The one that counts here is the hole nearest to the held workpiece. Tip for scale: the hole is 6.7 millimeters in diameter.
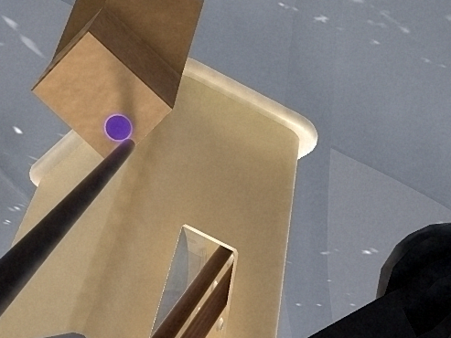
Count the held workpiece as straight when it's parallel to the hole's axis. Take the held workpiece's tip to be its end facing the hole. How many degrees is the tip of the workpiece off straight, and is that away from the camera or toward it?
4°, away from the camera
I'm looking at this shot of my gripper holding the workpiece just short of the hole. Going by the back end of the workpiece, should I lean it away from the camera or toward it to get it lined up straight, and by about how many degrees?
Away from the camera, 4°
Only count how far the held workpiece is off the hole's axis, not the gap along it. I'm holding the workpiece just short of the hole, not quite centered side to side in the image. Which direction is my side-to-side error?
Rightward.
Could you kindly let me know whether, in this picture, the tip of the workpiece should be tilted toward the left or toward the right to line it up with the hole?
The tip should be tilted toward the left.
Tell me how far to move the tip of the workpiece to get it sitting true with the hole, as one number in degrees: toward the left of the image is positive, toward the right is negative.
7°
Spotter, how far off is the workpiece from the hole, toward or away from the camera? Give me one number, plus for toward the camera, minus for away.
-2 mm
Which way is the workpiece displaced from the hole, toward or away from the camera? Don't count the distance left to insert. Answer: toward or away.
away
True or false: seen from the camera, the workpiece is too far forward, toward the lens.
False
